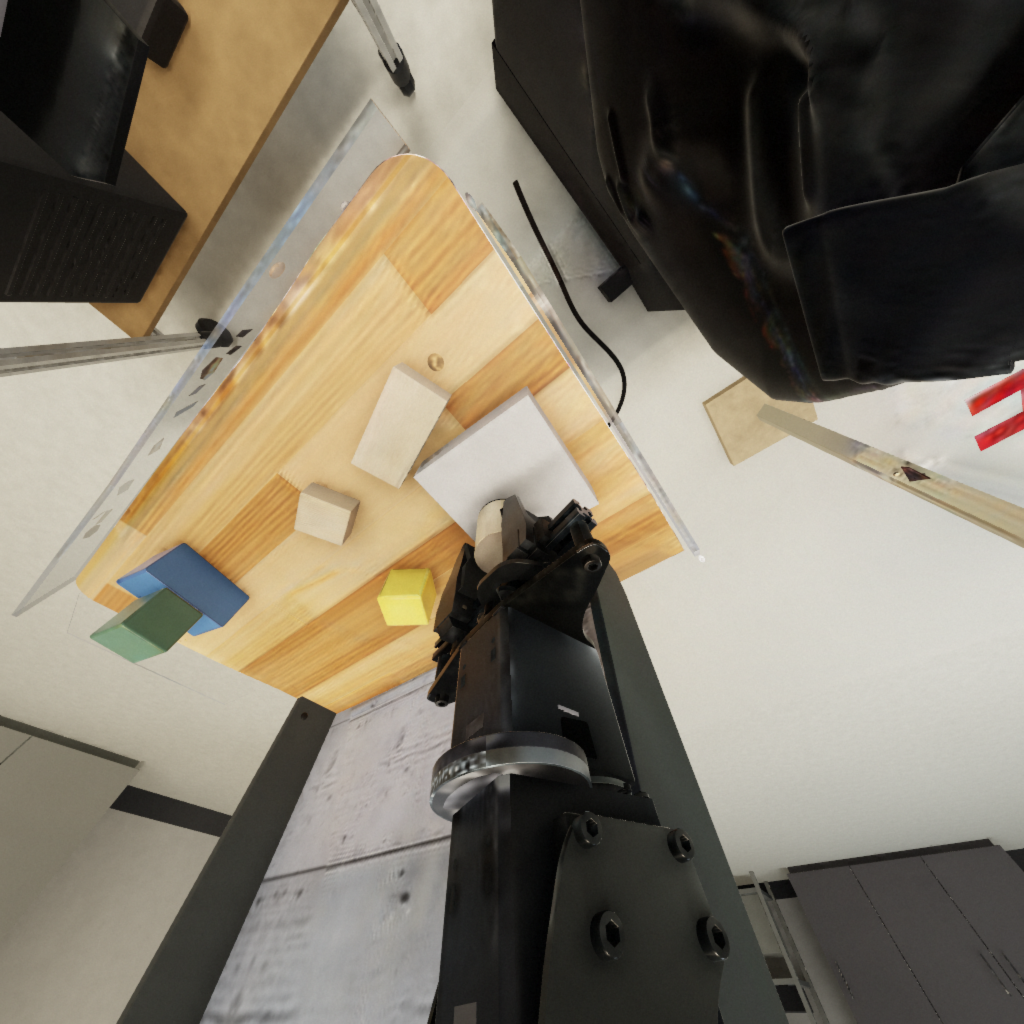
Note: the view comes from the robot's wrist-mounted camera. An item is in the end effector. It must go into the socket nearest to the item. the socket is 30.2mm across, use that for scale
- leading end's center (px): (503, 521)
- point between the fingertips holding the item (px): (500, 533)
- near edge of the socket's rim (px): (505, 498)
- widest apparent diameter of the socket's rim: 51 px
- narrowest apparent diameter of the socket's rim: 42 px
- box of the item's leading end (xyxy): [477, 499, 528, 542]
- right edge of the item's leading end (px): (528, 522)
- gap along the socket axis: 5.6 mm
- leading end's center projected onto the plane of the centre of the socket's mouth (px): (503, 516)
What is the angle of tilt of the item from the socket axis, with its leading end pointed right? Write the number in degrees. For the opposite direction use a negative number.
-3.0
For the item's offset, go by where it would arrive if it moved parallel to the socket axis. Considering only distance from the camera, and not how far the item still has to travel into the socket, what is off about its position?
It is too close to the camera
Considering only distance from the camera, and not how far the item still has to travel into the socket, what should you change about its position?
Move it farther from the camera
